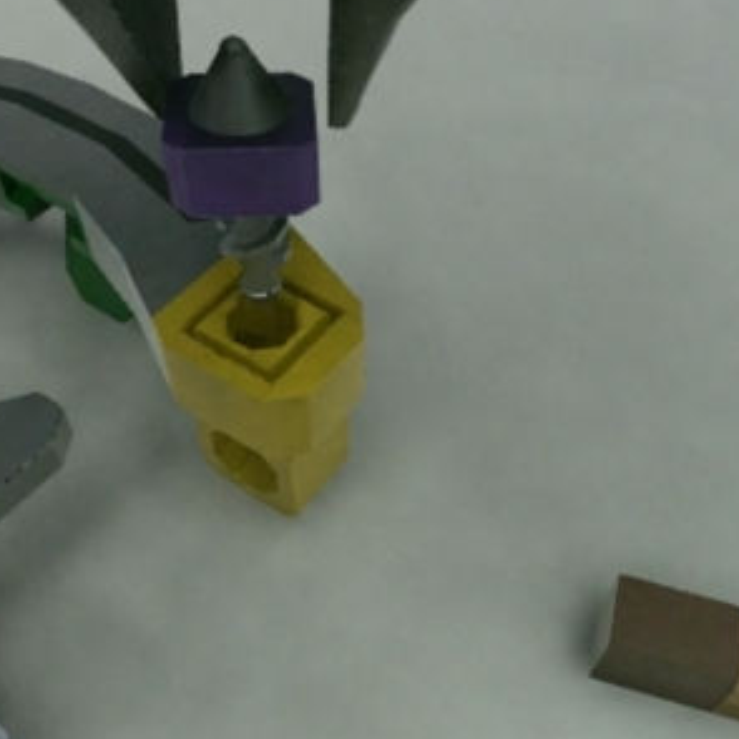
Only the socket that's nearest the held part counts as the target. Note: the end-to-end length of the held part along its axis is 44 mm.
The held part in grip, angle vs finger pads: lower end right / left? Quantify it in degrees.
3.1° right
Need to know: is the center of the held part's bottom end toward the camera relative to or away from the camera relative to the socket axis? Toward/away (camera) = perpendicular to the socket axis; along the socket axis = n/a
Away
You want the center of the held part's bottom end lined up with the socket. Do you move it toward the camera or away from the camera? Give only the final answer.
Toward
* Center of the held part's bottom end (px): (261, 295)
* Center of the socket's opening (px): (261, 319)
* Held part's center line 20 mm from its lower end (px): (250, 194)
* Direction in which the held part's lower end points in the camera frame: [-0.04, 0.66, 0.75]
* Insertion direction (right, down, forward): [-0.06, 0.60, 0.80]
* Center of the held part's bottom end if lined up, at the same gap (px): (260, 314)
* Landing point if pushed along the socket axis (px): (261, 300)
